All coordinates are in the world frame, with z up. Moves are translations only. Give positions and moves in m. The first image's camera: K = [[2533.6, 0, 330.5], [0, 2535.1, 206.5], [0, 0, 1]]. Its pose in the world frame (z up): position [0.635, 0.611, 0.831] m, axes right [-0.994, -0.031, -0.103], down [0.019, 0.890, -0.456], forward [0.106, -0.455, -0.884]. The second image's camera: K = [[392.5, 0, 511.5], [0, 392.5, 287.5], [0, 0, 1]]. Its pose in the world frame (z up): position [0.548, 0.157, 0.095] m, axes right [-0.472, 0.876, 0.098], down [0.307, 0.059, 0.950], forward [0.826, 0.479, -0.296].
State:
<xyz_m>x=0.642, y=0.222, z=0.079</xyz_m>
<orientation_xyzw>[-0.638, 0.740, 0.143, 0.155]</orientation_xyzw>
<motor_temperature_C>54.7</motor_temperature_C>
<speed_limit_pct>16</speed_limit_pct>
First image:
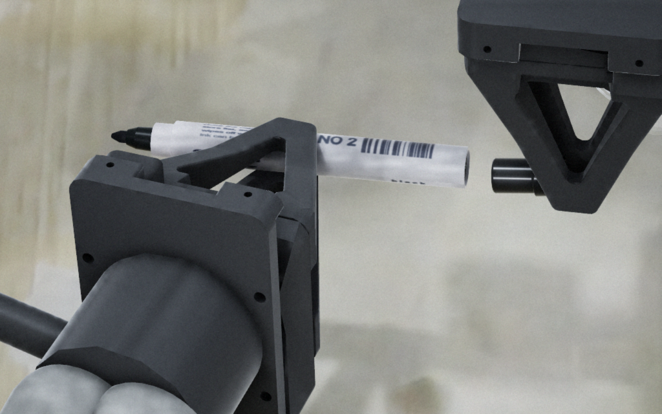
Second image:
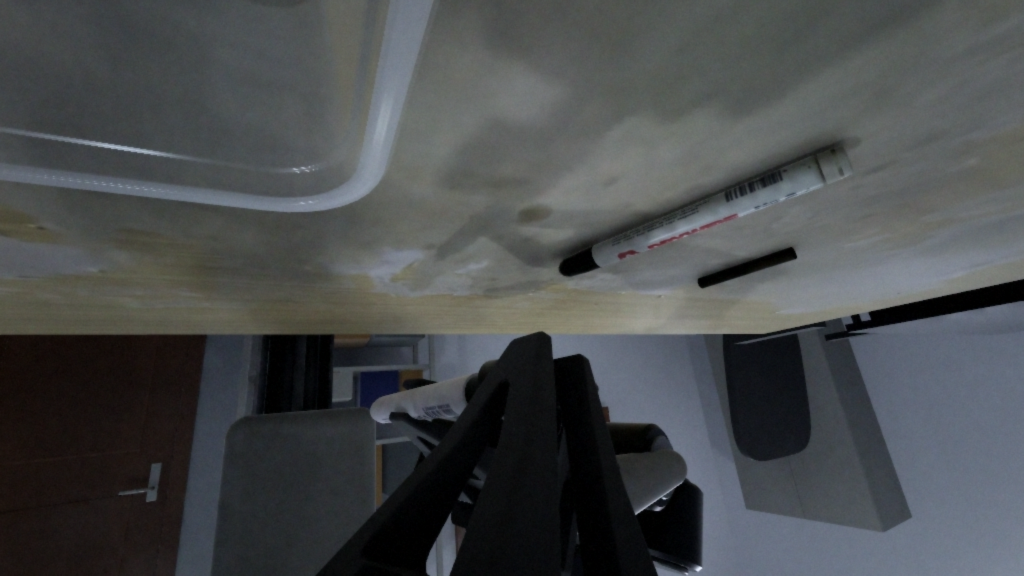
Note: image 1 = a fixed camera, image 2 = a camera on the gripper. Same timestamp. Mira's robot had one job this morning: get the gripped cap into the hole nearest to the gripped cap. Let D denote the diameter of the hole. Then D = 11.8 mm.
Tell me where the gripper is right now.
x=0.642, y=0.222, z=0.079
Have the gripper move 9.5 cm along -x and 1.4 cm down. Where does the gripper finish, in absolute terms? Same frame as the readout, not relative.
x=0.547, y=0.222, z=0.065
